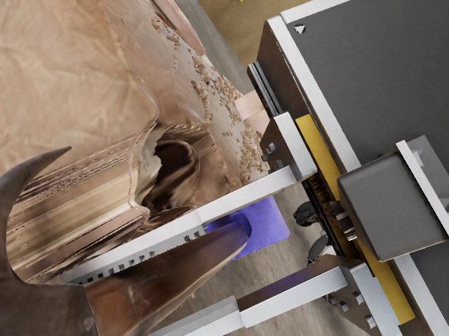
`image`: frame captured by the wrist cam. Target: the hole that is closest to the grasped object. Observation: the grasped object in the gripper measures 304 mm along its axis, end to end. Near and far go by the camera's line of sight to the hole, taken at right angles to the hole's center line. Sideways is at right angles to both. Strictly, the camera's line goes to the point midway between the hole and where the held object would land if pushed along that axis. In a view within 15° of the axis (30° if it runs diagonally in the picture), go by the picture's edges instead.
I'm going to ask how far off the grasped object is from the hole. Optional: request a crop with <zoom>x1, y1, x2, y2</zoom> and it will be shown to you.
<zoom>190, 190, 290, 290</zoom>
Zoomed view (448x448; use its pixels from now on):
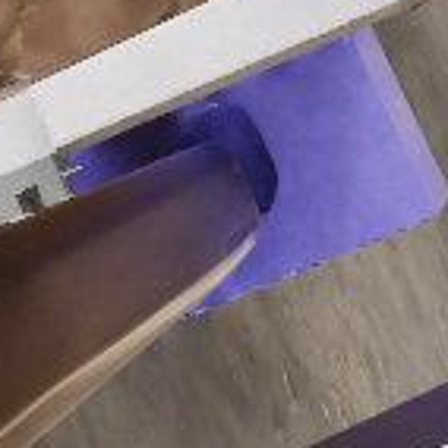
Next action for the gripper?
Tilt the grasped object's back end 5° to the far side, pivoting on its leading end. Shift the grasped object 6.7 mm toward the top of the picture and 7.9 mm to the near side. Then push it straight in.
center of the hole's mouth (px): (227, 163)
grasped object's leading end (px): (213, 201)
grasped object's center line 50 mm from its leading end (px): (168, 229)
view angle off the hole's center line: 17°
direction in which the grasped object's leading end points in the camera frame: [0.24, 0.10, 0.97]
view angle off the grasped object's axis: 13°
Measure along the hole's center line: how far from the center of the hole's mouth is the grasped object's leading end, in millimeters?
Unclear from this far: about 0 to 15 mm. A closer look would settle it.
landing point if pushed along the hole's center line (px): (214, 200)
